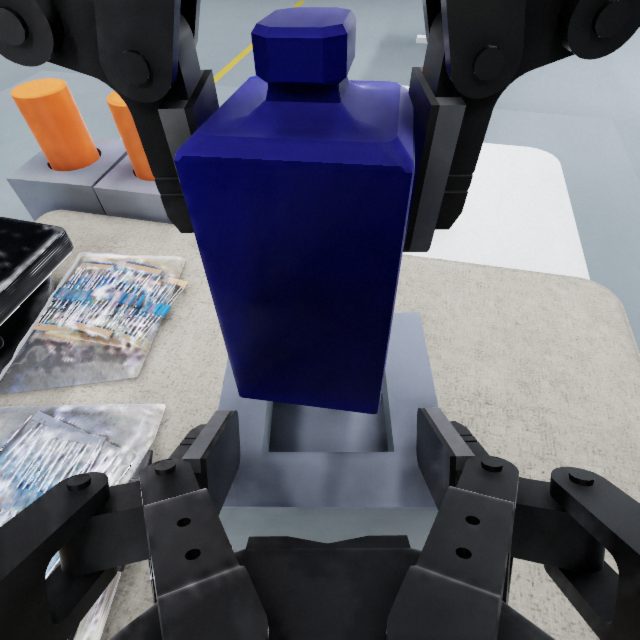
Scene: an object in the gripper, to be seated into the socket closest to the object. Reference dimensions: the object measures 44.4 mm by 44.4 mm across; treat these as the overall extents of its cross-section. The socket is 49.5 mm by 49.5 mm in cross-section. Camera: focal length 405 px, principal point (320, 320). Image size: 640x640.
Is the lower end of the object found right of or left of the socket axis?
left

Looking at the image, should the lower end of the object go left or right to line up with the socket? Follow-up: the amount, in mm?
right, 3 mm

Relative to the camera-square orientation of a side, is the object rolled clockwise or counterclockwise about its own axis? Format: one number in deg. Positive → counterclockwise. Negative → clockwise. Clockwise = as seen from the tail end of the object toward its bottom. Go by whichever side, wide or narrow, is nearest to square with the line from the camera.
-10.9

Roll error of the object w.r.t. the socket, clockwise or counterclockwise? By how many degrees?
clockwise, 8.5°

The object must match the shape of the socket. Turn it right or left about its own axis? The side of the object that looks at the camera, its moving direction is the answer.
right

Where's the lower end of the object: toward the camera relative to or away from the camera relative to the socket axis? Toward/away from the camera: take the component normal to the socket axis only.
toward

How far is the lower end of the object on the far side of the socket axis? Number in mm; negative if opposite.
-2

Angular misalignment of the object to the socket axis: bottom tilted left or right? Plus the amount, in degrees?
left, 0.2°

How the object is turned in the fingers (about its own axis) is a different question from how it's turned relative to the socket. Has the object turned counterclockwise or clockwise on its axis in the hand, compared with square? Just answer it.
clockwise

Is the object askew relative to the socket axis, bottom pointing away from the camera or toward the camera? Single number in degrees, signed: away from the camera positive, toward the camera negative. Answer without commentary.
-4.8

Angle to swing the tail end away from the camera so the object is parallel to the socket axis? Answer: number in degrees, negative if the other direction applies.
-4.8

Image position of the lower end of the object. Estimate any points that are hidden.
(318, 353)

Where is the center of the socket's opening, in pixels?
(327, 393)

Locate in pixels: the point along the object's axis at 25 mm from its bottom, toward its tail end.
(316, 300)

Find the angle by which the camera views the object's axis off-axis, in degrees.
40.5°

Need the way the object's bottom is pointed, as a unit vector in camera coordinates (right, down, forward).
[0.02, 0.71, 0.70]

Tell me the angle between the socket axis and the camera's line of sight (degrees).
30.1°

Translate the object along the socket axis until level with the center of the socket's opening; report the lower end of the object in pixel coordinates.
(320, 397)

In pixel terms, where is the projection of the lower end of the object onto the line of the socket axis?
(326, 349)
